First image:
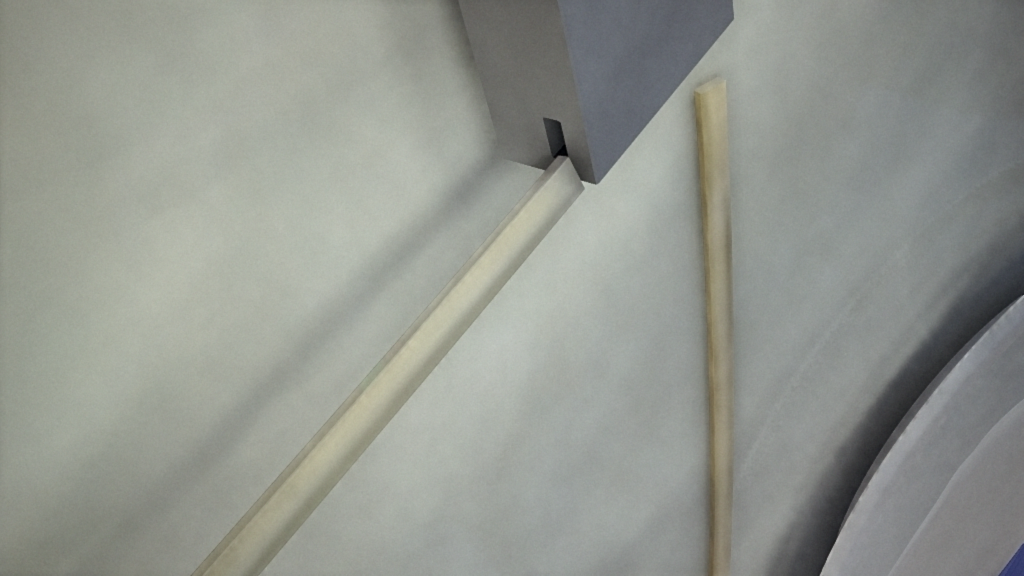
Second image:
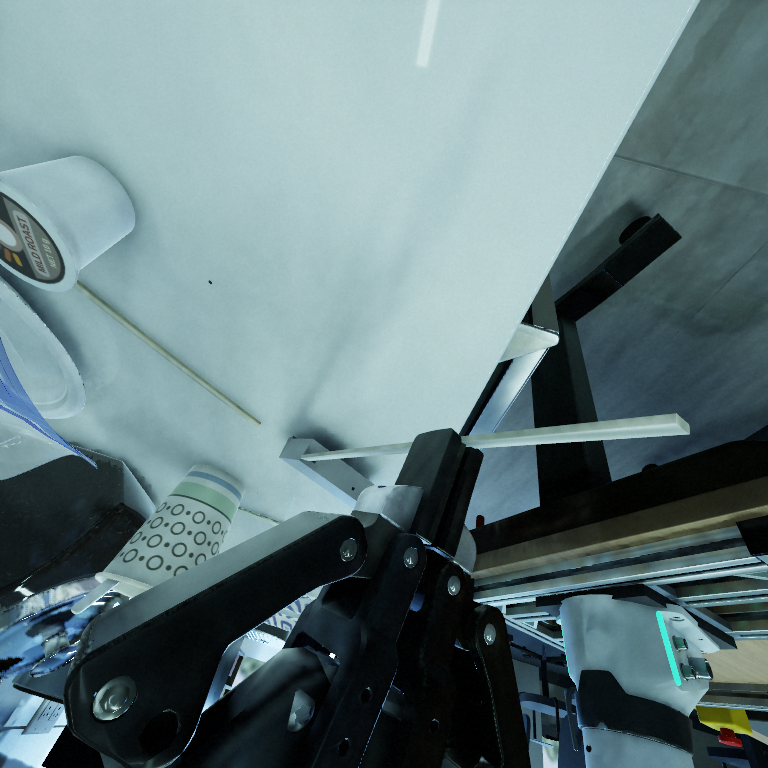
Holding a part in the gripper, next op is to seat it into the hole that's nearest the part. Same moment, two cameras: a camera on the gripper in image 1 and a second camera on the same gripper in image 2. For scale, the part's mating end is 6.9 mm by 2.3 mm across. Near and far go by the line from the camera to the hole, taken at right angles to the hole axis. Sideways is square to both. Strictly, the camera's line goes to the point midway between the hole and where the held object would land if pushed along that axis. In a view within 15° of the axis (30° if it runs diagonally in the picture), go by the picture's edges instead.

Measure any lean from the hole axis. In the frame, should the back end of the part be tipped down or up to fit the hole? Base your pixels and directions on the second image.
down
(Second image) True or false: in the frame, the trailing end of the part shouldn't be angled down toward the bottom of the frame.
False
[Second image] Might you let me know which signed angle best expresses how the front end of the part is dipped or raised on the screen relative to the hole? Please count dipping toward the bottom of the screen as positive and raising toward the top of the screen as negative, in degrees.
+4°
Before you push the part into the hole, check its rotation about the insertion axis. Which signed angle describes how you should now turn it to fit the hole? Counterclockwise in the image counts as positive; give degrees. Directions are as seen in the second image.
-14°
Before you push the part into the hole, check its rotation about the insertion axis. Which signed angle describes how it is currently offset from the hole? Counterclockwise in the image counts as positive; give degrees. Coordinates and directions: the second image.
+14°
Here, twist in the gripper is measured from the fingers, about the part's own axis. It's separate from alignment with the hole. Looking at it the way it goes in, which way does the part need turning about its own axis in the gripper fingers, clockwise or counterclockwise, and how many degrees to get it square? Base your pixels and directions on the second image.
13° clockwise
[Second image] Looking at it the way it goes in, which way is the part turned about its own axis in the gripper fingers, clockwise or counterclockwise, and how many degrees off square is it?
13° counterclockwise
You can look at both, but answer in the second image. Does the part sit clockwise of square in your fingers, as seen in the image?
No
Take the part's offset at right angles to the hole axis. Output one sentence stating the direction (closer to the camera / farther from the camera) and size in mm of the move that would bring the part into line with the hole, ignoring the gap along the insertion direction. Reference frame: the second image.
Move it 5.4 mm farther from the camera.
